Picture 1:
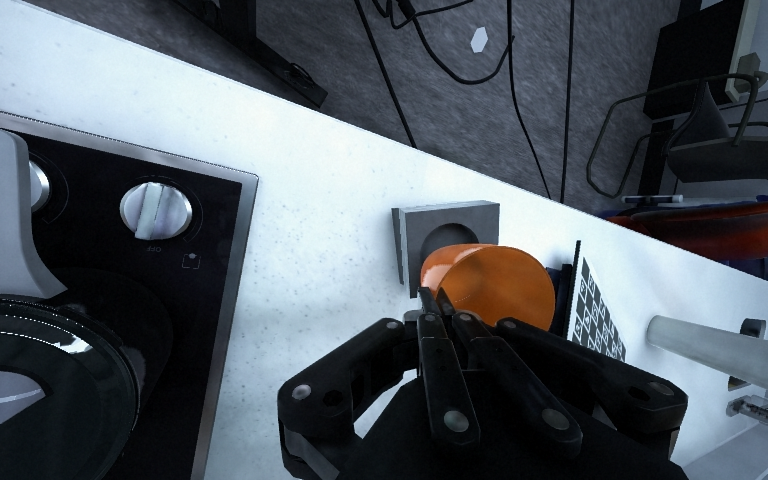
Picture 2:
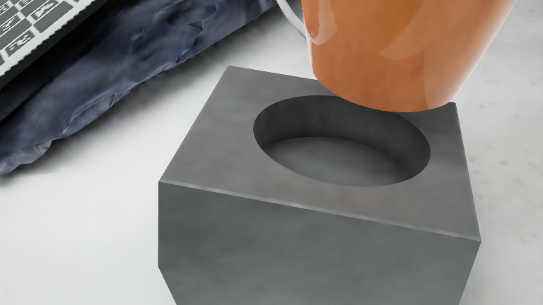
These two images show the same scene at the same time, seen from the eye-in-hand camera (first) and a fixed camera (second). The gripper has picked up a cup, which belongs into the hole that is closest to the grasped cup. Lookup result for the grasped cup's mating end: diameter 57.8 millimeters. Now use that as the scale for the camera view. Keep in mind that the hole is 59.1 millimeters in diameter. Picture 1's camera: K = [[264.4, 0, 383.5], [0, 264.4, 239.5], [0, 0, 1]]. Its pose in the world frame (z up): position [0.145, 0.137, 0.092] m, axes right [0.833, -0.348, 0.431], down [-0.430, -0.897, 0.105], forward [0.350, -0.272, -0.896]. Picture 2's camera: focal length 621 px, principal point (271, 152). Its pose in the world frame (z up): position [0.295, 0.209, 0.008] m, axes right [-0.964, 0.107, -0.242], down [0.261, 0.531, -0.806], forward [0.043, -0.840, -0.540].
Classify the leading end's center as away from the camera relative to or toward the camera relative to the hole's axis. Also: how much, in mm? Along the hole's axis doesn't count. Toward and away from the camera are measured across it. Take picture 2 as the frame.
Away, 11.7 mm
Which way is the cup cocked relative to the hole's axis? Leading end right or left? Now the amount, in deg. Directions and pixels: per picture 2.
0 degrees
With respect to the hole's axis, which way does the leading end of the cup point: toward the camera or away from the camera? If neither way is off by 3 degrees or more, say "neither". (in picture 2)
Away
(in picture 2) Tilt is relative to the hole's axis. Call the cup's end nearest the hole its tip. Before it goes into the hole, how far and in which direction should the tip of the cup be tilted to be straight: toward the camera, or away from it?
5° toward the camera
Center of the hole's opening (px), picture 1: (450, 253)
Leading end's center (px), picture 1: (447, 273)
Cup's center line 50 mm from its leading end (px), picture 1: (472, 293)
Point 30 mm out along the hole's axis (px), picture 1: (463, 264)
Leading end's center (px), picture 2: (384, 73)
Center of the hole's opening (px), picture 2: (341, 135)
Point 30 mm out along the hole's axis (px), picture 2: (357, 51)
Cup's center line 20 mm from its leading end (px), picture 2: (396, 17)
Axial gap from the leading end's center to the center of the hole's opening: 19.7 mm
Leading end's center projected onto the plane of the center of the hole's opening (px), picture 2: (373, 125)
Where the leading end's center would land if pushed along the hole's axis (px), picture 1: (440, 266)
